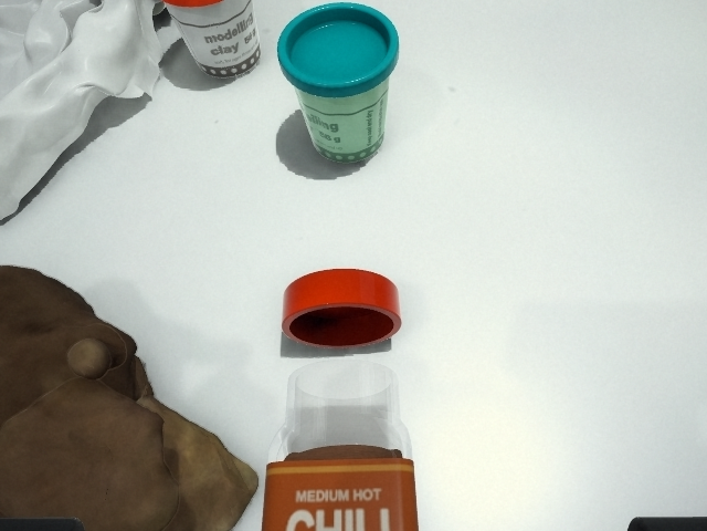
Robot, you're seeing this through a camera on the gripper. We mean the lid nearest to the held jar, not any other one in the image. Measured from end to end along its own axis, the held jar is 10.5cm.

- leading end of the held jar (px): (343, 381)
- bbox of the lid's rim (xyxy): [289, 306, 394, 344]
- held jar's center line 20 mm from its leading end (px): (343, 440)
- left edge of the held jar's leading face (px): (287, 381)
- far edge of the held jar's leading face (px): (343, 400)
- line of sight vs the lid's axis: 69 deg
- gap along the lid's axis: 2.07 cm
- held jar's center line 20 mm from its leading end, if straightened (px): (344, 441)
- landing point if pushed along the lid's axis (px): (341, 324)
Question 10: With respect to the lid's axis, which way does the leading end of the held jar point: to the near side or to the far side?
far side
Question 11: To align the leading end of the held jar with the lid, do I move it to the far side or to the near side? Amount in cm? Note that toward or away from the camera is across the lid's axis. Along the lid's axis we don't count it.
0.27 cm to the far side
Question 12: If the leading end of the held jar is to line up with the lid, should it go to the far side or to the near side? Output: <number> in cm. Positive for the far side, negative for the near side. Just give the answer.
0.27
